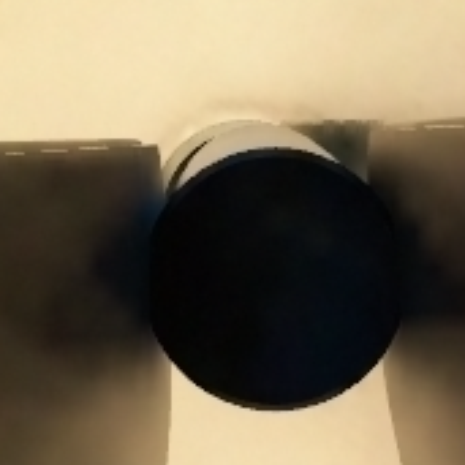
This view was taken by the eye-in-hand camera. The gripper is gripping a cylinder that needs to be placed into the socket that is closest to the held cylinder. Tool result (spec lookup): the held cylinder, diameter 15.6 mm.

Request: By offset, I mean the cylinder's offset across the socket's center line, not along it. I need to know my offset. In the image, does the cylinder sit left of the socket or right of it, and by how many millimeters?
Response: Right of it, 1.5 mm

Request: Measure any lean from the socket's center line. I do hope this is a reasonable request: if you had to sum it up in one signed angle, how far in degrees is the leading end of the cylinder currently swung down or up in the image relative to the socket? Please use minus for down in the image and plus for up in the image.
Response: +6°
